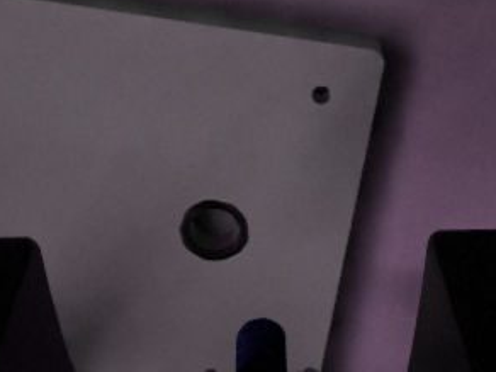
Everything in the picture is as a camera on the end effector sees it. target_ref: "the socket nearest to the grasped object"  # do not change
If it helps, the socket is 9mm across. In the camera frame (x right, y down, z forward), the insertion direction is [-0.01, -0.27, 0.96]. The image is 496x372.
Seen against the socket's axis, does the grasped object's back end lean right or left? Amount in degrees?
Left, 1°
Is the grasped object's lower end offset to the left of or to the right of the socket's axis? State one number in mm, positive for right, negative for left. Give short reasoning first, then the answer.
Leading end at (261,337), socket at (214,230)
Gap along the axis ≈ 24.5 mm
Pushed straight in, it lands at (259,257)
Its miss has a component of 45.3 px right
Scale that way ≈ 5.41 px/mm
Offset = 45.3 / 5.41 = 8.4 mm
Answer: 8.4
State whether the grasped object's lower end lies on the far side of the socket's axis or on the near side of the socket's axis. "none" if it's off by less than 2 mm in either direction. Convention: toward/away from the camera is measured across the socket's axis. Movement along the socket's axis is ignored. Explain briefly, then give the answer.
Leading end at (261,337), socket at (214,230)
Gap along the axis ≈ 24.5 mm
Pushed straight in, it lands at (259,257)
Its miss has a component of 25.9 px to the far side
Scale that way ≈ 4.82 px/mm
Offset = 25.9 / 4.82 = 5.4 mm
Answer: Far side
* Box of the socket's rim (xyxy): [189, 208, 238, 252]
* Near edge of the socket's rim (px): (214,208)
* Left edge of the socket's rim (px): (189,230)
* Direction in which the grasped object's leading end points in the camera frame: [0.01, -0.27, 0.96]
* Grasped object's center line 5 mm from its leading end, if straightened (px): (261,357)
